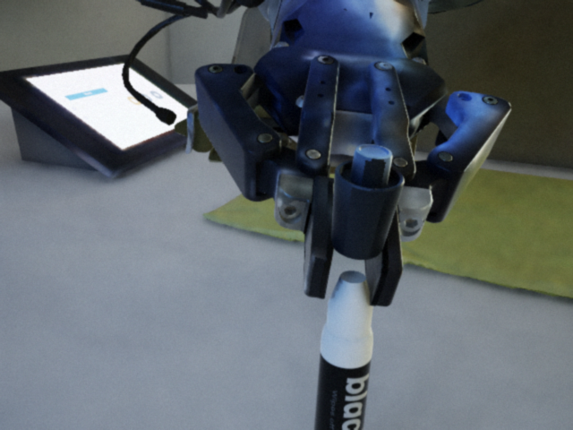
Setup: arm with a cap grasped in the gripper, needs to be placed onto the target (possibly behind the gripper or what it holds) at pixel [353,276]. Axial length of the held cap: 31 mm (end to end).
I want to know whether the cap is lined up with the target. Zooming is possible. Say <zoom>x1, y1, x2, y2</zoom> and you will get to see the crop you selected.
<zoom>250, 130, 450, 330</zoom>
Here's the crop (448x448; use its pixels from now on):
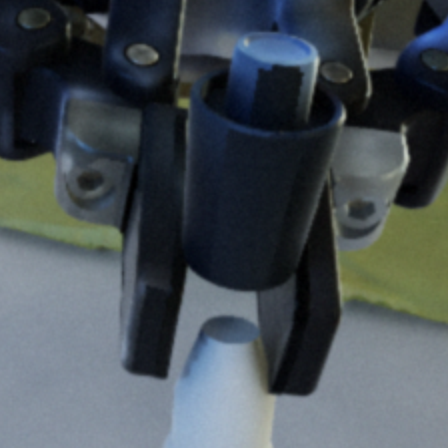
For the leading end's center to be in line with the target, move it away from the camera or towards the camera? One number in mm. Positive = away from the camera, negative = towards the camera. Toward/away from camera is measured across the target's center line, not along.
3
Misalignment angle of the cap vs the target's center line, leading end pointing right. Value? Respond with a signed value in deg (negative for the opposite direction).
-4.2
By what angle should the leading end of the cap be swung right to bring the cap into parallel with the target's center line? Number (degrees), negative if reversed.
4.2
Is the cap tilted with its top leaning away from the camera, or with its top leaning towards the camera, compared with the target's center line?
towards
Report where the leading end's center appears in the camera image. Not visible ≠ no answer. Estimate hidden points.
(238, 258)
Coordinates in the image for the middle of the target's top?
(230, 329)
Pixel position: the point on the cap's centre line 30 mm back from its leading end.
(276, 51)
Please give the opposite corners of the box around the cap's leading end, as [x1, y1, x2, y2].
[180, 226, 296, 293]
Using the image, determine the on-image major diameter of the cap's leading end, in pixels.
117 px
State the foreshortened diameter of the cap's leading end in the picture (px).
64 px
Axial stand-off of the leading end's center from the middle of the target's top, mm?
12 mm
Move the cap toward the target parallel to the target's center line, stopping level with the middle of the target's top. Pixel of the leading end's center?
(230, 340)
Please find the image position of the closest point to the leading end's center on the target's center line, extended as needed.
(238, 249)
